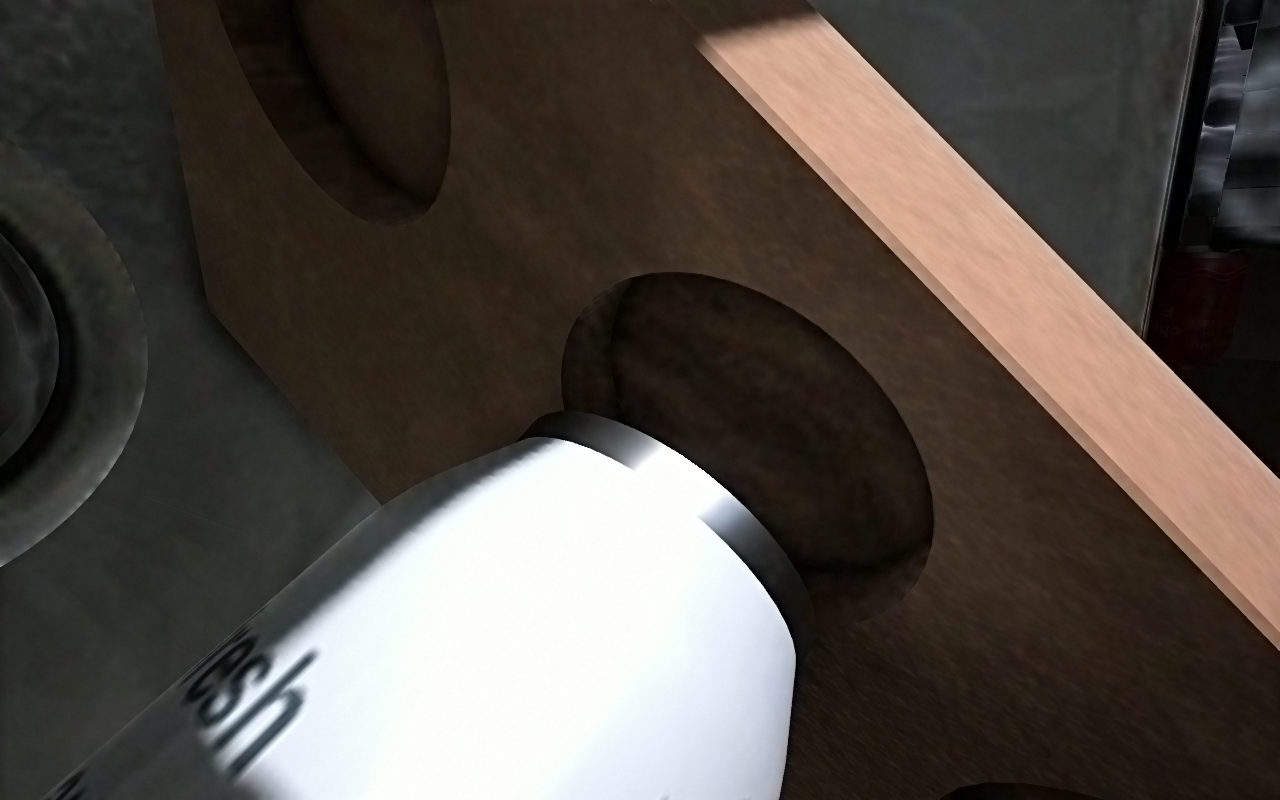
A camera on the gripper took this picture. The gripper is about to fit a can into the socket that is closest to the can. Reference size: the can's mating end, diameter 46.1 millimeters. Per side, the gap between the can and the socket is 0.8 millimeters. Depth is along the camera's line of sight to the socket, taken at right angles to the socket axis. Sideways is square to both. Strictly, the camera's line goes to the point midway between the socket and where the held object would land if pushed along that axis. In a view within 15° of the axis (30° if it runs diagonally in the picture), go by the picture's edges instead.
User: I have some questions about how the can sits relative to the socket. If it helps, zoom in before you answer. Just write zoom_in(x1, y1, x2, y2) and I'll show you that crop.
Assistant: zoom_in(410, 100, 1110, 800)
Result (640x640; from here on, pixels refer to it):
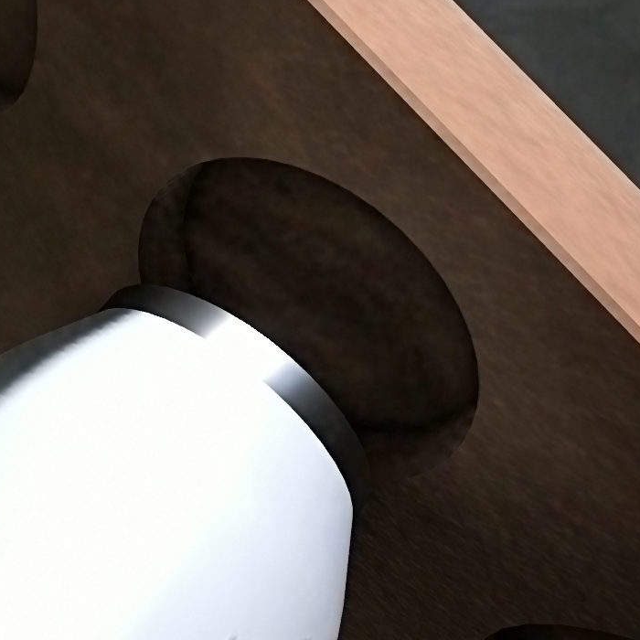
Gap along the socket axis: 6.6 mm
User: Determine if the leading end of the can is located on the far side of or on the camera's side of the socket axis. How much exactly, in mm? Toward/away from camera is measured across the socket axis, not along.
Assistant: 11.1 mm to the far side
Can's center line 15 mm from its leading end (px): (151, 499)
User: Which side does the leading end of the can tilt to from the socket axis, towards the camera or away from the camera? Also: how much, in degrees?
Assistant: 7.3 degrees towards
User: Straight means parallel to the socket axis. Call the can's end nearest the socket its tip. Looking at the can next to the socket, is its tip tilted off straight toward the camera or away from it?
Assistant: Its tip is tilted off toward the camera.
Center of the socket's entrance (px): (278, 335)
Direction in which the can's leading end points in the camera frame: [0.58, -0.61, 0.54]
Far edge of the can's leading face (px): (187, 444)
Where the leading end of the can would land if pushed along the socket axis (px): (250, 377)
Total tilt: 8.1 degrees
